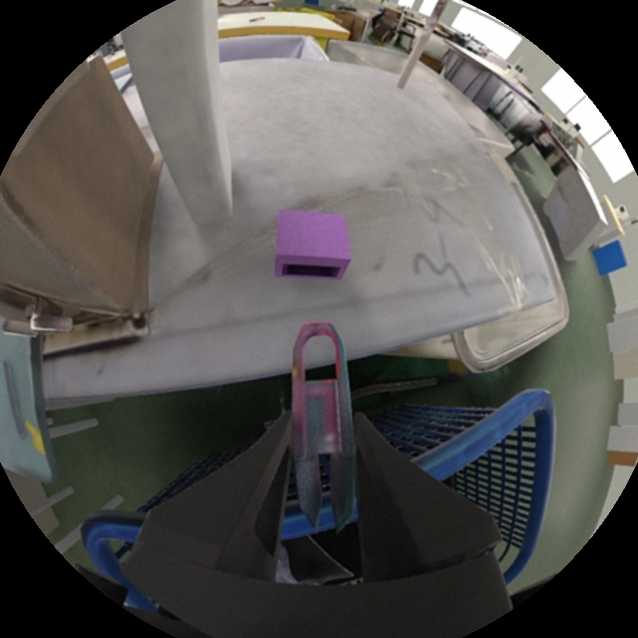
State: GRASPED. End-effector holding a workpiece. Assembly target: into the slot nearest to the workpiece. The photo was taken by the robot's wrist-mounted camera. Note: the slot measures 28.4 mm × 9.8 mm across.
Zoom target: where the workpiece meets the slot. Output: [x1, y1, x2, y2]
[130, 170, 410, 450]
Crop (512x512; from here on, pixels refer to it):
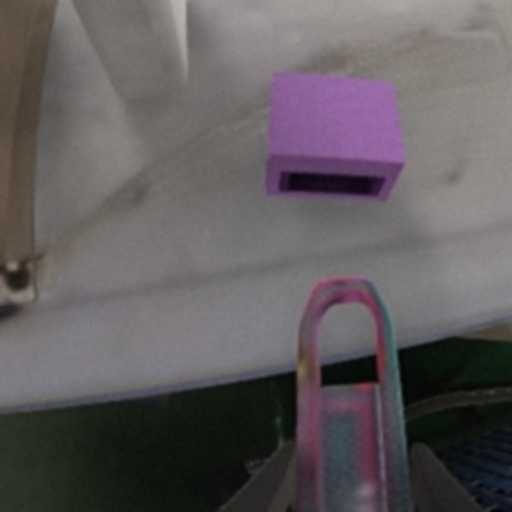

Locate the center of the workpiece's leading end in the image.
(344, 283)

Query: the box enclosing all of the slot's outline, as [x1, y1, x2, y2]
[287, 173, 377, 194]

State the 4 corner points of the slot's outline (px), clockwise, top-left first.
(289, 173), (377, 178), (370, 194), (287, 190)

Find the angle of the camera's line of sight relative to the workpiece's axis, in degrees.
61°

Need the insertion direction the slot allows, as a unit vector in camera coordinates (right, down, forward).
[-0.06, -0.92, 0.39]

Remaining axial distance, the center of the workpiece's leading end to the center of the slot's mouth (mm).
35.0 mm

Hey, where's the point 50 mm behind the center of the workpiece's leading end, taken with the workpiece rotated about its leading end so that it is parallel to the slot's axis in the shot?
(354, 458)

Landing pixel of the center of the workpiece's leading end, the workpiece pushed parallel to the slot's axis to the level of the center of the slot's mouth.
(338, 184)

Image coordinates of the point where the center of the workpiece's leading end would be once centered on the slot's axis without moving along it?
(336, 283)

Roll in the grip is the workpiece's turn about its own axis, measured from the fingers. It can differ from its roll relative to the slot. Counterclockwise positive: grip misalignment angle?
+7°

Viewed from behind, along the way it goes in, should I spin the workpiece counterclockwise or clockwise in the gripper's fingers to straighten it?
clockwise

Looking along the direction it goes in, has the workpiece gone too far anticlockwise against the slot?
Yes

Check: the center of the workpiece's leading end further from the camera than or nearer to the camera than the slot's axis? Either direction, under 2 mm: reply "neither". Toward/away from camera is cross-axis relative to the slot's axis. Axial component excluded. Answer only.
neither

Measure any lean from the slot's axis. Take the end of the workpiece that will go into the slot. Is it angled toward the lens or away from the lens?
Away from the lens
